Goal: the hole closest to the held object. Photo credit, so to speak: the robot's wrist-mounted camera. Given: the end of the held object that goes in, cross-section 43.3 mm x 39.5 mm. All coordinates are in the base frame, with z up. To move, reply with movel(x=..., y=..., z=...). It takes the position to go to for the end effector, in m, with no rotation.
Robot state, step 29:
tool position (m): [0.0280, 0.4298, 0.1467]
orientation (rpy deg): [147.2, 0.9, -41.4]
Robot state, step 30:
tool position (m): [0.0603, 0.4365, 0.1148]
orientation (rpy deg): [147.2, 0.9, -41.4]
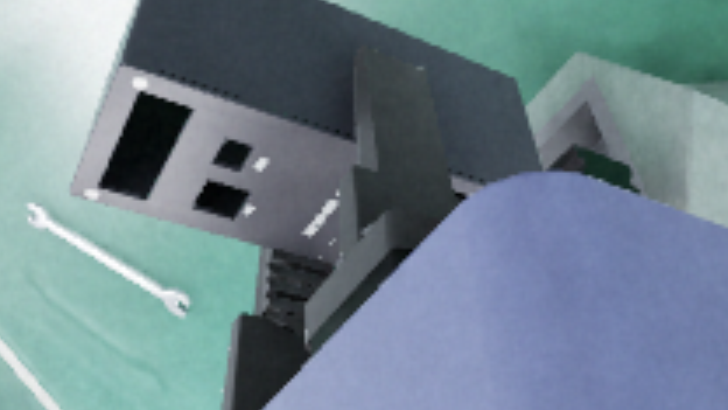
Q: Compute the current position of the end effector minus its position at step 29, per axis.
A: [0.0323, 0.0067, -0.0319]

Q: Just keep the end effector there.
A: movel(x=0.0603, y=0.4365, z=0.1148)
